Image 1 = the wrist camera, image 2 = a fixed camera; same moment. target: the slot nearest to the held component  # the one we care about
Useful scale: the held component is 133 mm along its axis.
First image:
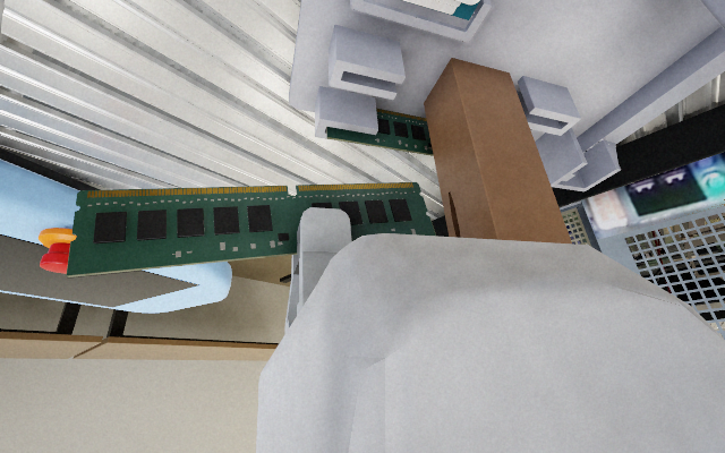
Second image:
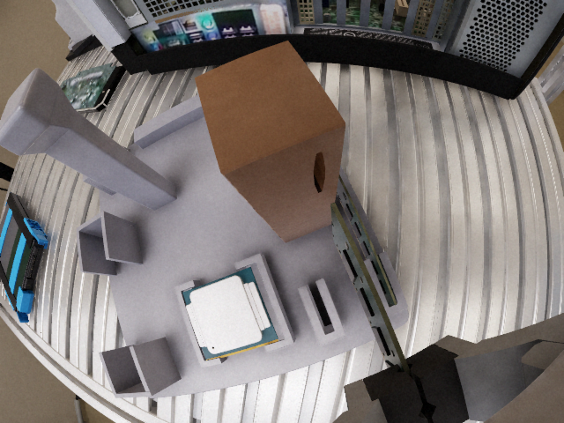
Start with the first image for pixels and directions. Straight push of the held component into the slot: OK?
No. Swing the held component's tail end 8.2 degrees toward the top of the picture and 4.8 degrees to the far side, pivoting on its leading end. Shift the held component 3.2 mm toward the bottom of the picture. Then slide it straight in.
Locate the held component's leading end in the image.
[426, 210]
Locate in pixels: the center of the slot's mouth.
[454, 219]
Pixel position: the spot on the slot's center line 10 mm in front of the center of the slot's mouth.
[436, 217]
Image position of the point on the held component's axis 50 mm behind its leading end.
[323, 216]
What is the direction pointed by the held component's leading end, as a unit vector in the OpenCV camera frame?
[0.93, -0.07, 0.36]
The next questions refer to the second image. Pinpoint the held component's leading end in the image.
[333, 224]
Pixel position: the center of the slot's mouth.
[319, 175]
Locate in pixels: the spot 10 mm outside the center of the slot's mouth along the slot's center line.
[332, 202]
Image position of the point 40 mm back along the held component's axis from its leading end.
[386, 343]
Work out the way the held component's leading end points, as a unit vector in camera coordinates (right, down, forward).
[-0.32, -0.83, 0.46]
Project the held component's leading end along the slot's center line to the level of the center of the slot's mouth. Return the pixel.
[314, 181]
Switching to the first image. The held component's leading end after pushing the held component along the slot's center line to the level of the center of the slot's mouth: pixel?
[456, 213]
